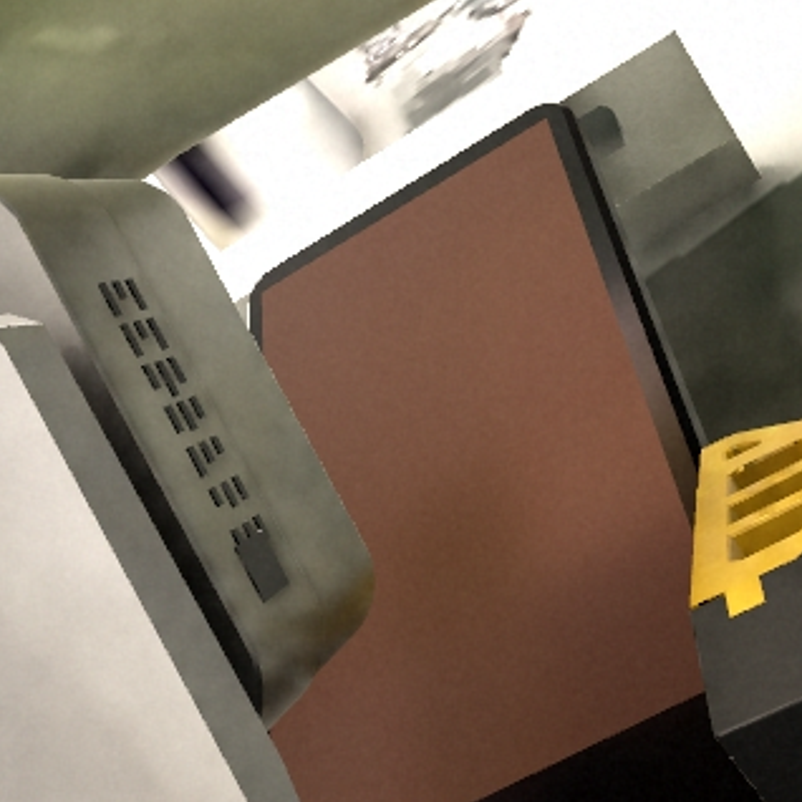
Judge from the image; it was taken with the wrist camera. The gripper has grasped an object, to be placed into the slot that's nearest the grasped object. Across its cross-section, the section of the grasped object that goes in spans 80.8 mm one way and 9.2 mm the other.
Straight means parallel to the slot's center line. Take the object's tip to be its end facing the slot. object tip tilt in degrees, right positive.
-6
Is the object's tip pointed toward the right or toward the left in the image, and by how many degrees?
Toward the left, 6°
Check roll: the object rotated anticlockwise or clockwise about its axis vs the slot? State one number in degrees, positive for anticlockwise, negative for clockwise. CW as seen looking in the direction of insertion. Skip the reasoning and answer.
0
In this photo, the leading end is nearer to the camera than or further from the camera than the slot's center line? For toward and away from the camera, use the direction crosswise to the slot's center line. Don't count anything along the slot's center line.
nearer
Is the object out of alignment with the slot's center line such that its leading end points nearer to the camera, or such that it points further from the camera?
nearer
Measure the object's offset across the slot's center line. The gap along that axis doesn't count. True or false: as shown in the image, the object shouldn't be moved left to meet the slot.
True
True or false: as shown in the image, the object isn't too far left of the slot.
False
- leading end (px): (408,200)
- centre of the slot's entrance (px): (454,221)
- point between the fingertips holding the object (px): (471,601)
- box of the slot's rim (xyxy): [285, 101, 632, 332]
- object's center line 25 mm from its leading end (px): (421,271)
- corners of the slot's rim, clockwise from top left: (285,297), (606,101), (632,141), (314,332)
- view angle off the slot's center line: 25°
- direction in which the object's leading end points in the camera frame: [-0.16, -0.62, 0.77]
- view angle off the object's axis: 35°
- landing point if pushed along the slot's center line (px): (408,197)
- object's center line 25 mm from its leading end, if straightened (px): (406,252)
